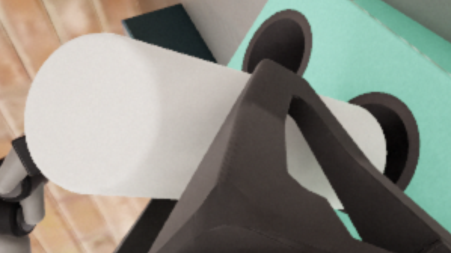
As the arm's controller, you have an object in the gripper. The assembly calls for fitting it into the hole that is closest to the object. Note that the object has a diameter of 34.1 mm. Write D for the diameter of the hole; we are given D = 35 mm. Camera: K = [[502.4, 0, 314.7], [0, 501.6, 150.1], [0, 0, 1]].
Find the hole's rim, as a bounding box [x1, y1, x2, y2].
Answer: [324, 103, 408, 203]
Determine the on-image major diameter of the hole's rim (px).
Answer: 103 px
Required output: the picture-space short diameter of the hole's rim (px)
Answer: 80 px
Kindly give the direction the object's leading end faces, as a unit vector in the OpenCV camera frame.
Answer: [0.68, 0.12, 0.72]
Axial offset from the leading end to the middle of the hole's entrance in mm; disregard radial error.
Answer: 9 mm
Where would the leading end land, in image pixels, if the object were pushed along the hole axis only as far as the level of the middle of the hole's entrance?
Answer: (361, 162)
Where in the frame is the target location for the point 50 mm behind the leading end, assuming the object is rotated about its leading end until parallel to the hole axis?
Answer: (224, 115)
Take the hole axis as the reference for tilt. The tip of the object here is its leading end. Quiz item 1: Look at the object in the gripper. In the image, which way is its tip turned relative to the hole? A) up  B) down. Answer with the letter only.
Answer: A
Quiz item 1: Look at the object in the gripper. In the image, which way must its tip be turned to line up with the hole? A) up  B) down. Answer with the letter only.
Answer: B
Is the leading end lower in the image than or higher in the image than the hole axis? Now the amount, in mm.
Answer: Lower, 3 mm
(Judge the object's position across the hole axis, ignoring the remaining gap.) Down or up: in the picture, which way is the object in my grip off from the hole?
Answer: down
